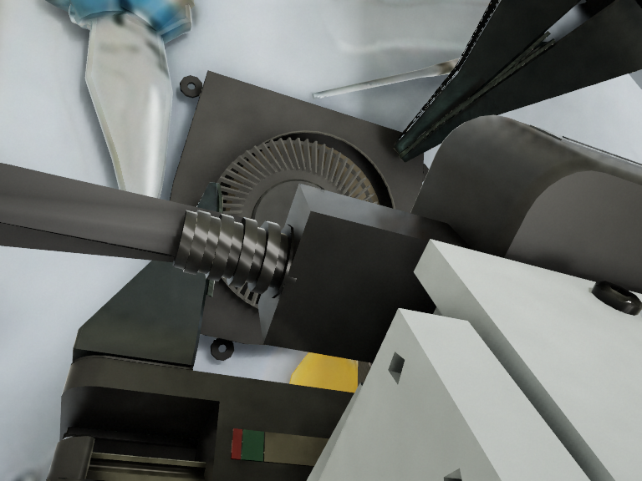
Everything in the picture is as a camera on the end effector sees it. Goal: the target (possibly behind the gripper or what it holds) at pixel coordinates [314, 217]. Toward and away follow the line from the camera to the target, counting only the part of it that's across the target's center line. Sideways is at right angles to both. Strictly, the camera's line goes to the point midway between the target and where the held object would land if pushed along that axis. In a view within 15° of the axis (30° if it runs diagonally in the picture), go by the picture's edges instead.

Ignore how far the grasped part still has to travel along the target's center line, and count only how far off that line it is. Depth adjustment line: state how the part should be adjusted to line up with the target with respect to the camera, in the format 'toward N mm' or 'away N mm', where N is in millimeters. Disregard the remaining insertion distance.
away 8.3 mm
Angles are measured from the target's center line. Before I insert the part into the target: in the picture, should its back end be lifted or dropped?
Lifted
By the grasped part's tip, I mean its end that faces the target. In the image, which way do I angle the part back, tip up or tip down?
Tip down
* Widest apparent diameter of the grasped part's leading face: 177 px
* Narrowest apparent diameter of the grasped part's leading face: 169 px
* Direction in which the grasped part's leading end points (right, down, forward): [-0.31, 0.09, 0.95]
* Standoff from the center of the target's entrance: 2.2 mm
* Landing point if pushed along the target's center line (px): (293, 228)
